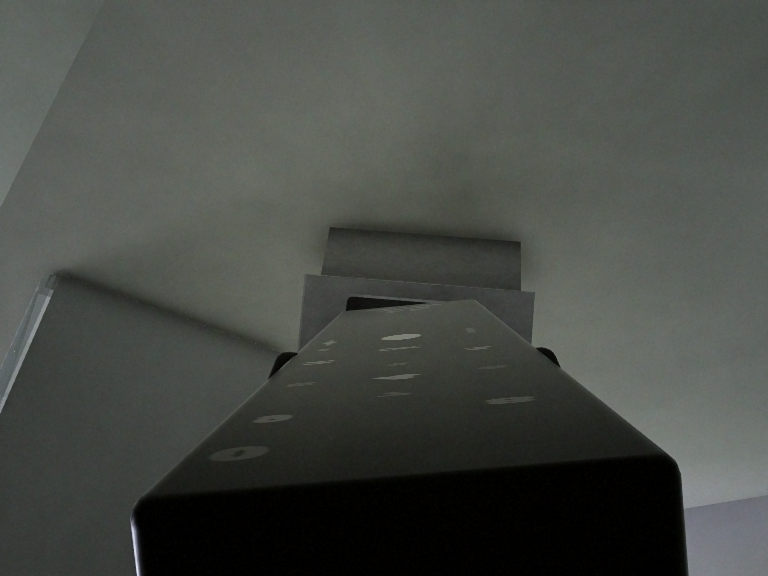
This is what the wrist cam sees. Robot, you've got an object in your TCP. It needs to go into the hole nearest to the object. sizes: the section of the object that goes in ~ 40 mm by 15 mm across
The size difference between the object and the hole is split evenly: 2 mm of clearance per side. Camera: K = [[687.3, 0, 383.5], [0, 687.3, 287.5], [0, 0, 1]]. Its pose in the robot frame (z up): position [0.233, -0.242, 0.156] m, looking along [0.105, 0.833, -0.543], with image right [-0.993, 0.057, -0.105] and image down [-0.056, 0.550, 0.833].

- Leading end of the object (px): [410, 330]
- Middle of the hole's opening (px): [411, 329]
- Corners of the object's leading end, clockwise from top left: [340, 311], [476, 298], [481, 349], [345, 362]
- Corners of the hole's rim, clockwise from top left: [342, 293], [486, 304], [481, 367], [336, 354]
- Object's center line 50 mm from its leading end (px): [410, 357]
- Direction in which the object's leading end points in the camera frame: [0.04, -0.06, 1.00]
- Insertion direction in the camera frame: [0.06, 0.08, 1.00]
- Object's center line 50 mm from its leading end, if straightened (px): [406, 326]
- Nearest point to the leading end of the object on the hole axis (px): [410, 329]
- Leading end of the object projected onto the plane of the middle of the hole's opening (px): [411, 331]
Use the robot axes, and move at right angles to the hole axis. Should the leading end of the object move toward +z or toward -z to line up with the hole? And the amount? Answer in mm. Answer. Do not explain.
-z, 0.3 mm
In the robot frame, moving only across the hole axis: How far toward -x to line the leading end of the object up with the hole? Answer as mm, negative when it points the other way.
0.0
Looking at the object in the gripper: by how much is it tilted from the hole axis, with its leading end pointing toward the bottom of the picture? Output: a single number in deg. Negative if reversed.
-8
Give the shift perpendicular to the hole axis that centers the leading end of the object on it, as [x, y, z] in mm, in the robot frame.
[0.0, -0.2, -0.3]
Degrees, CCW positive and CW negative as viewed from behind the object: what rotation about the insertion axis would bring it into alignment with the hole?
-10°
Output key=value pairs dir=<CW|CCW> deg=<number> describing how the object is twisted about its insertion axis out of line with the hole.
dir=CCW deg=10
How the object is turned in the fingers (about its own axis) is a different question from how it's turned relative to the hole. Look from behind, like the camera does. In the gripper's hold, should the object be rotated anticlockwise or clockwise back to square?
It should be rotated clockwise by 5 degrees.
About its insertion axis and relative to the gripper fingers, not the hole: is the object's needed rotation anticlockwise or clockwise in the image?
clockwise
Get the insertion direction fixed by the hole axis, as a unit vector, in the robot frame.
[0.04, 0.88, -0.48]
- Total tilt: 8 degrees
